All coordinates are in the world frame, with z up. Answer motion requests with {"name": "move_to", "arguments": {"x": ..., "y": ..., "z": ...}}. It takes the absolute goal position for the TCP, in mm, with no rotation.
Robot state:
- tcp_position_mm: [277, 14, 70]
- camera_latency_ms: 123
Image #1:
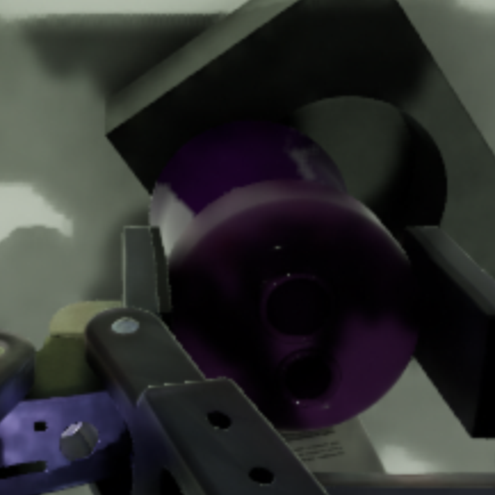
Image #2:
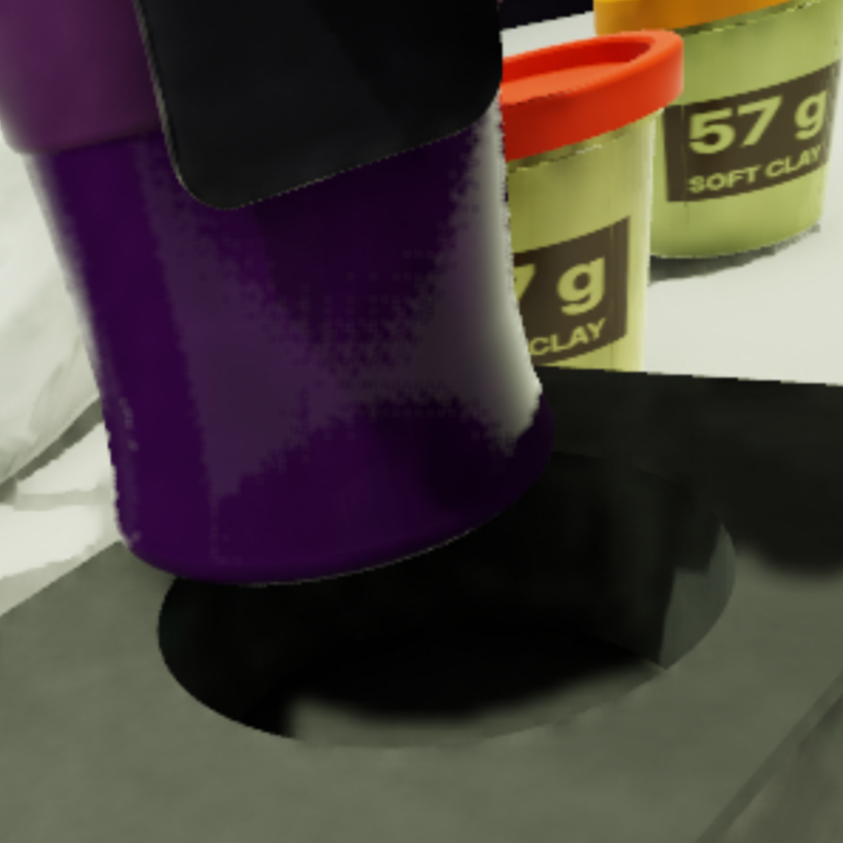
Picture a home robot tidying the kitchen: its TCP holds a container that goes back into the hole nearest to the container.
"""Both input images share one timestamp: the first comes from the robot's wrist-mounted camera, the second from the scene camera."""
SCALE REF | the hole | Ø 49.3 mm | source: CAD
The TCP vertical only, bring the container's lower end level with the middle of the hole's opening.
{"name": "move_to", "arguments": {"x": 277, "y": 14, "z": 68}}
